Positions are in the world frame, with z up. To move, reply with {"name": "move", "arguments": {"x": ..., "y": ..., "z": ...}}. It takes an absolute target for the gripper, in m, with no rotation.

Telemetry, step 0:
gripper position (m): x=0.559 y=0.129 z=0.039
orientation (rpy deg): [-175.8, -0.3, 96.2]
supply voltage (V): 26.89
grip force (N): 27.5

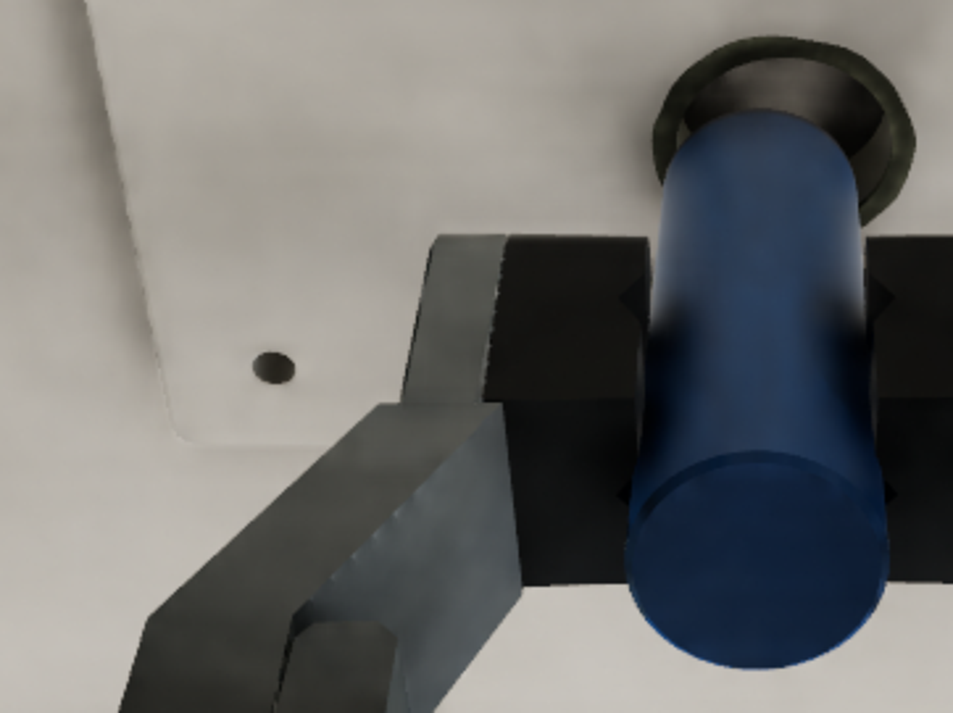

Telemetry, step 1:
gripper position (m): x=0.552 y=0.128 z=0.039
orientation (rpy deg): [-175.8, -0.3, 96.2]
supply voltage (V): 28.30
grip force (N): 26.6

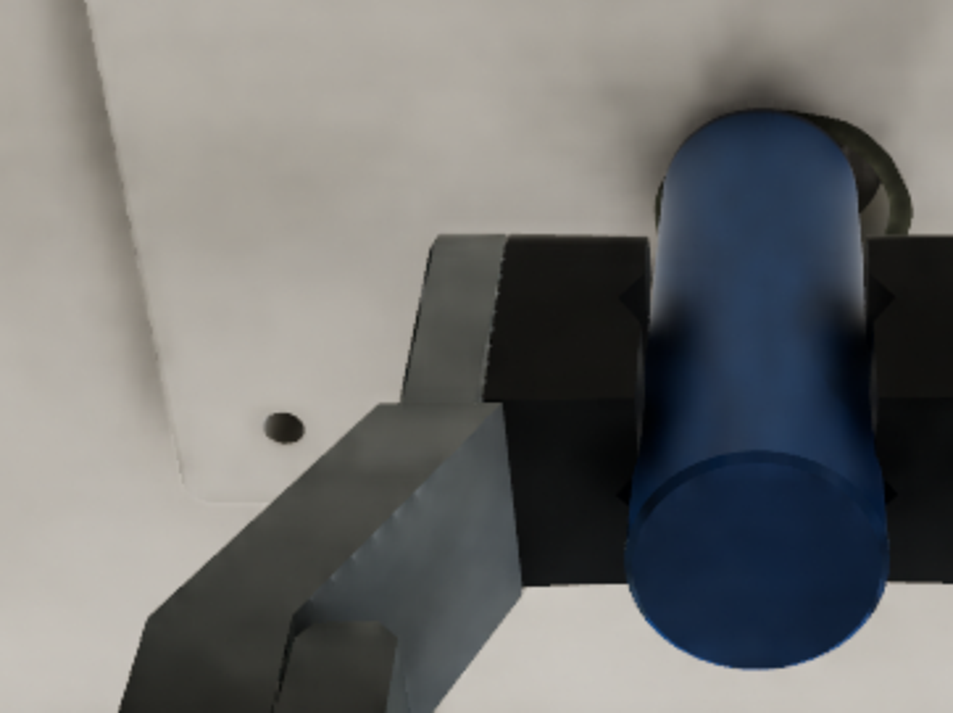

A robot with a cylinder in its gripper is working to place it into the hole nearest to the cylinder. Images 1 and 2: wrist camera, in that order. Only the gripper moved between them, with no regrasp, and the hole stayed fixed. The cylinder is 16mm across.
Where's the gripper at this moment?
x=0.552 y=0.128 z=0.039
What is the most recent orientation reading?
[-175.8, -0.3, 96.2]
